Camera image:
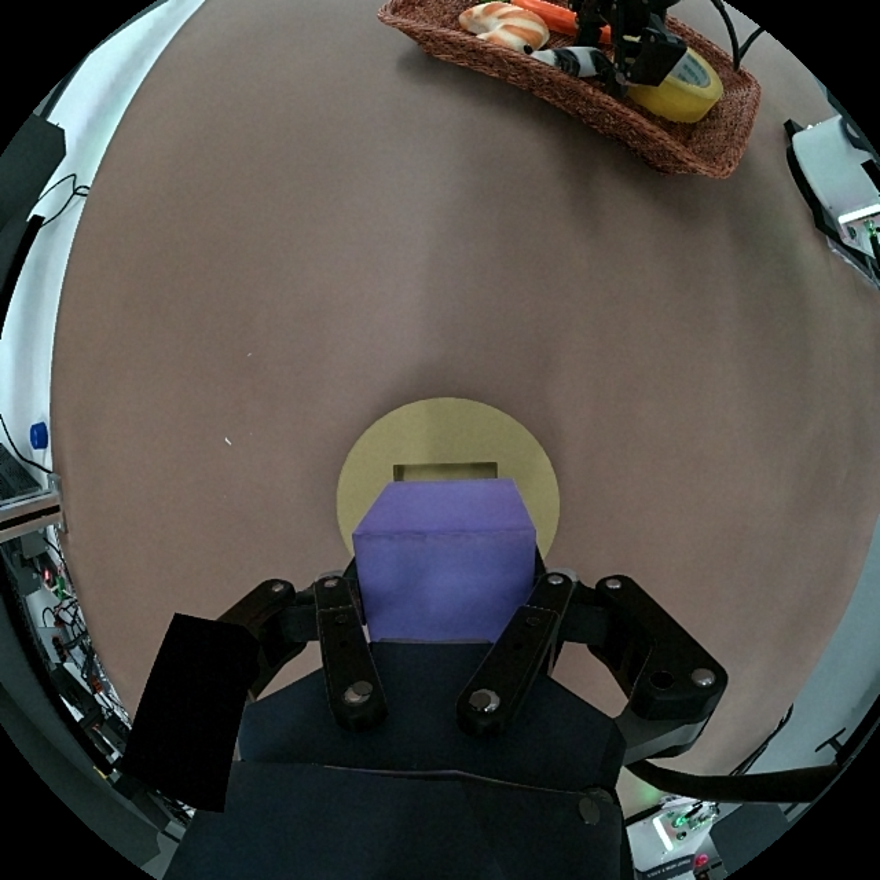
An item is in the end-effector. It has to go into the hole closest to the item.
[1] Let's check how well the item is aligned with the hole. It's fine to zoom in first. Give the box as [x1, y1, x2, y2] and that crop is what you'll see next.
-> [340, 360, 580, 600]
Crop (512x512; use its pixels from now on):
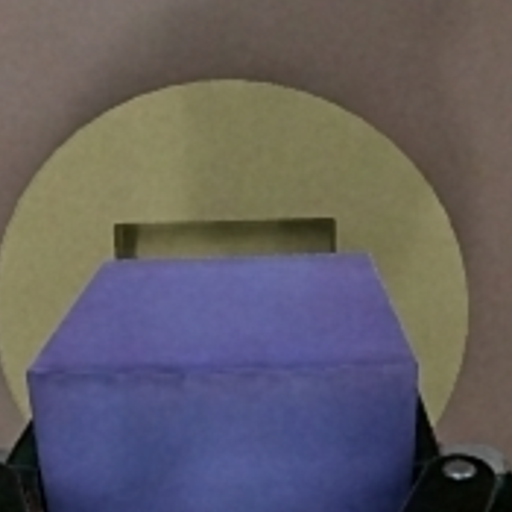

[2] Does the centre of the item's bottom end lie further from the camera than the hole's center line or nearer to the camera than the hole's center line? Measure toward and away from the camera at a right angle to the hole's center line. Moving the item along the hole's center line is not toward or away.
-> nearer

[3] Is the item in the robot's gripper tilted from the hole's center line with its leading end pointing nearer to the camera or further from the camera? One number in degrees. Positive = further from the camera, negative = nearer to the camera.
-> -3

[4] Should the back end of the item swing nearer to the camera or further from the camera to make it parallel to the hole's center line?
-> nearer

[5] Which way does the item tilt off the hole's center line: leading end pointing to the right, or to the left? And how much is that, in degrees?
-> 0°
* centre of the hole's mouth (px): [227, 329]
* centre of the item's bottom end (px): [240, 380]
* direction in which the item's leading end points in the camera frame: [0.07, -0.17, 0.98]

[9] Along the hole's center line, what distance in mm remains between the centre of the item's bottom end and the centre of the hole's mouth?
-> Hard to tell from this far: probably 33 to 57 mm. A closer look would settle it.
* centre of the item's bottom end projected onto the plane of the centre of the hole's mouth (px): [245, 315]
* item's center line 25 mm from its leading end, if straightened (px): [236, 425]
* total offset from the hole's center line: 7 mm
